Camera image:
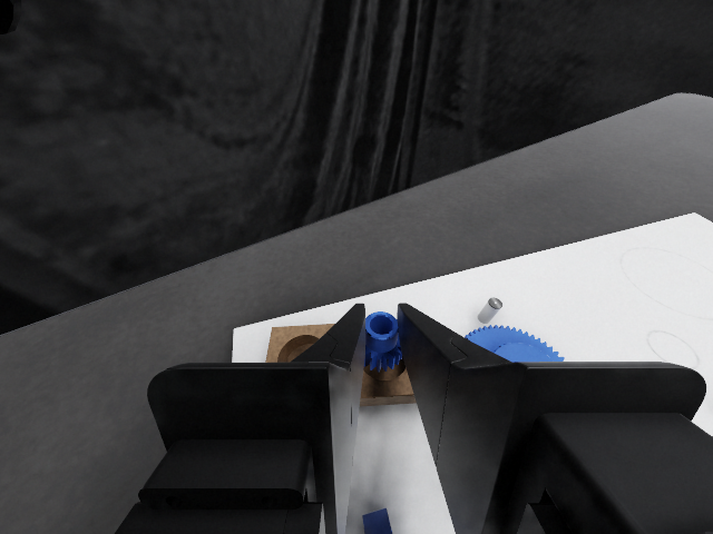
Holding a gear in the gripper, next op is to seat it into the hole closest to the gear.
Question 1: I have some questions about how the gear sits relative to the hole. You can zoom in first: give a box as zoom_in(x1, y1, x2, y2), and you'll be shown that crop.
zoom_in(320, 290, 440, 410)
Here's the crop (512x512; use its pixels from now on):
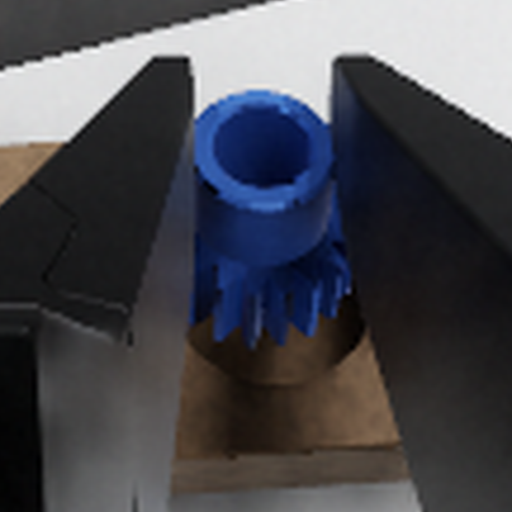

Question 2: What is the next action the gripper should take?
Swing the gear's top 12 degrees closer to the camera, pivoting on its leading end. Move the gear 1.9 mm right. Then slide it straight in.

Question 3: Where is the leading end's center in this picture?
(254, 256)

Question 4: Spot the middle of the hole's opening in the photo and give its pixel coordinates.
(269, 270)

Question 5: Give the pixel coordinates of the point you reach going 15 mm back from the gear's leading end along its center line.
(260, 177)

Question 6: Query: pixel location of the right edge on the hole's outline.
(378, 288)

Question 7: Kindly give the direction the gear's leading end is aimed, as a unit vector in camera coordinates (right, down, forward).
[0.02, 0.78, 0.62]

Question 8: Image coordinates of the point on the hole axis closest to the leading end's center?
(270, 261)

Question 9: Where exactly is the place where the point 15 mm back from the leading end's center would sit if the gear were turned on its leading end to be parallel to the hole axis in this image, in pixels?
(259, 203)

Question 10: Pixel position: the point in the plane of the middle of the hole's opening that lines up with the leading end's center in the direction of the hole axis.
(253, 265)
